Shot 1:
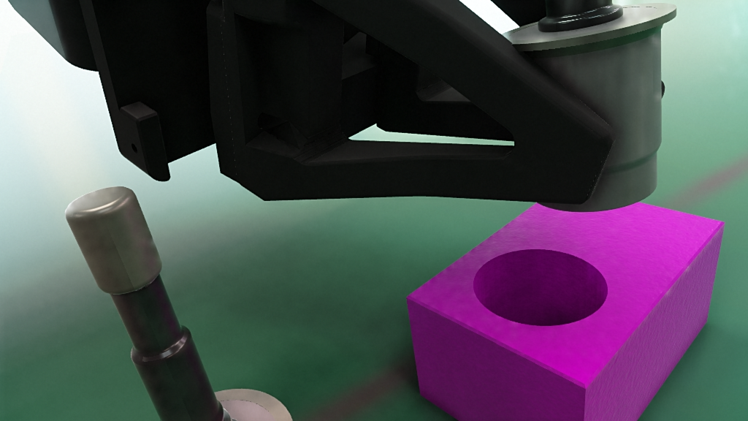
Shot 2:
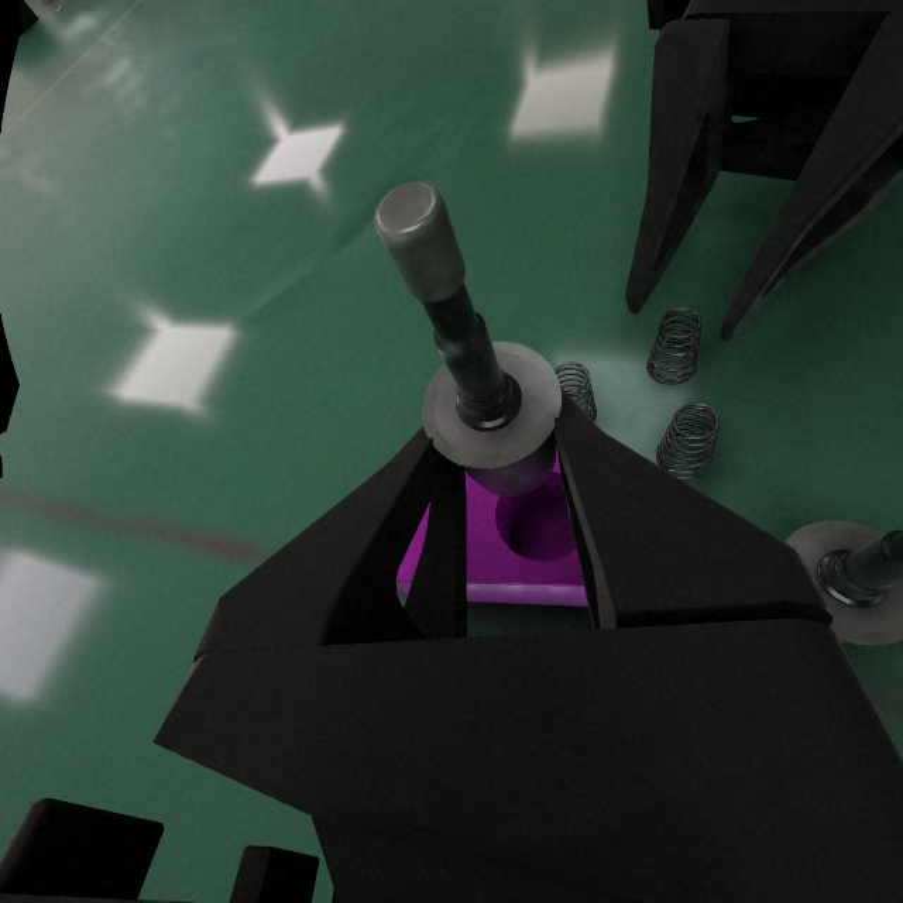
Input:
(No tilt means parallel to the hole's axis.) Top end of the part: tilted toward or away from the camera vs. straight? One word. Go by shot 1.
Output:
away

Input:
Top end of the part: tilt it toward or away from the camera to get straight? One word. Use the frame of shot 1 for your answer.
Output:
toward

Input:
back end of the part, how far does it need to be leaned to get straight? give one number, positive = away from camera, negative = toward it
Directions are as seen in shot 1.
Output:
-2°

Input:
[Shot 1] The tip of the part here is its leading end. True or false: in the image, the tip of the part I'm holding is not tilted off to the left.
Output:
True

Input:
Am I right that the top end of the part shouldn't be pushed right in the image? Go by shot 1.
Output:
No

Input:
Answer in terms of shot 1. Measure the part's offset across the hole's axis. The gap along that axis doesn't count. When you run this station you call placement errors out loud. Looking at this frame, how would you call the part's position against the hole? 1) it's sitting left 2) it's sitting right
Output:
2
